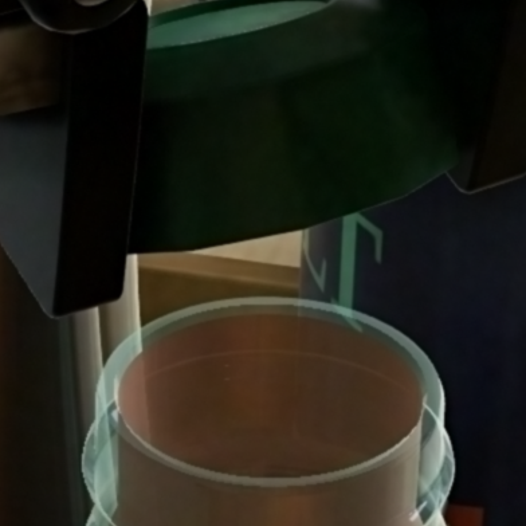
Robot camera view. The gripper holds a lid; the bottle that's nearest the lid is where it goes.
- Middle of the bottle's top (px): x=271, y=386
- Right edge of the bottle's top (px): x=446, y=391
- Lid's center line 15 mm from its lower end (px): x=223, y=43
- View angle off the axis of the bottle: 56 degrees
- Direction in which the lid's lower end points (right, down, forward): [0.18, 0.96, 0.22]
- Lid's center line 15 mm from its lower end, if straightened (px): x=258, y=55
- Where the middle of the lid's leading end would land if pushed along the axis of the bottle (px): x=249, y=374
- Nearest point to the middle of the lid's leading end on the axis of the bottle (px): x=277, y=203

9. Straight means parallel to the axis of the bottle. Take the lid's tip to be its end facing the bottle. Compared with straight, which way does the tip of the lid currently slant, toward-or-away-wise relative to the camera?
Toward the camera

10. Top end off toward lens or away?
away

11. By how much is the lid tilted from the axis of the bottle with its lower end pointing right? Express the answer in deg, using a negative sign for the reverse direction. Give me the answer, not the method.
+13

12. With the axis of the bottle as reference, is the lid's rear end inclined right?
No

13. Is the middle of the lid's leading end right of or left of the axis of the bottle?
Left

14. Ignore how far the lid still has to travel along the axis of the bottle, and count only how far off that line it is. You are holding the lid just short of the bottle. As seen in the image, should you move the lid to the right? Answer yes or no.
Yes

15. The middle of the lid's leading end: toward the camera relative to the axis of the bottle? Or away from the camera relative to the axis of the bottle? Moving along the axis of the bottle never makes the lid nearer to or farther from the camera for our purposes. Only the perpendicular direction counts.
Away
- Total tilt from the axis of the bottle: 22 degrees
